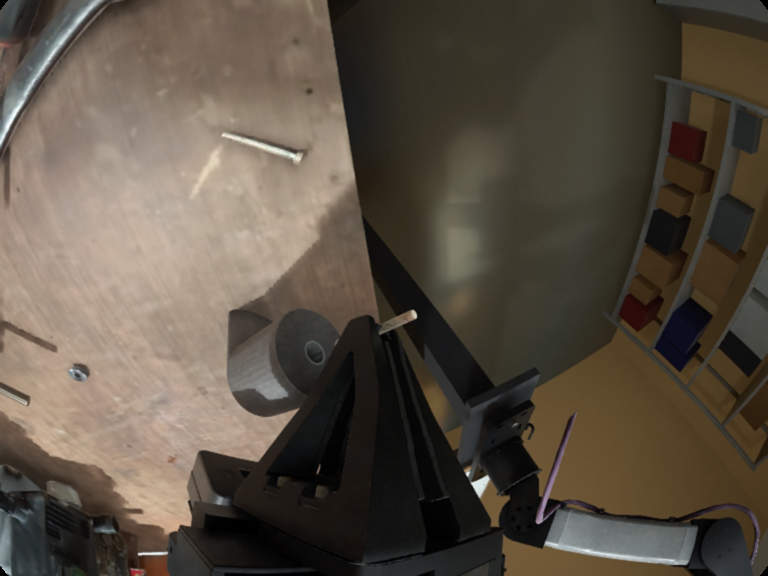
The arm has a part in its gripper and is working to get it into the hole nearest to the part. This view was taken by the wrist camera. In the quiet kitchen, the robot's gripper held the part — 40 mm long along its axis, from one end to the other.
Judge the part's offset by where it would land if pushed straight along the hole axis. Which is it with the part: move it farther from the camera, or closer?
Move it farther from the camera, 2 mm.

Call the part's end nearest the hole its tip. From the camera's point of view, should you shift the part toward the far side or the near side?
The far side

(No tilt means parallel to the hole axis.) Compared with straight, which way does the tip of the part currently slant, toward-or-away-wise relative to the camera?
Away from the camera

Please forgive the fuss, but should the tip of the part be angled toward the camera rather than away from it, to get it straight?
Yes

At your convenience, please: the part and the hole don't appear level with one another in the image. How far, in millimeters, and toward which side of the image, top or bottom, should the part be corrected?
Toward the top, 3 mm
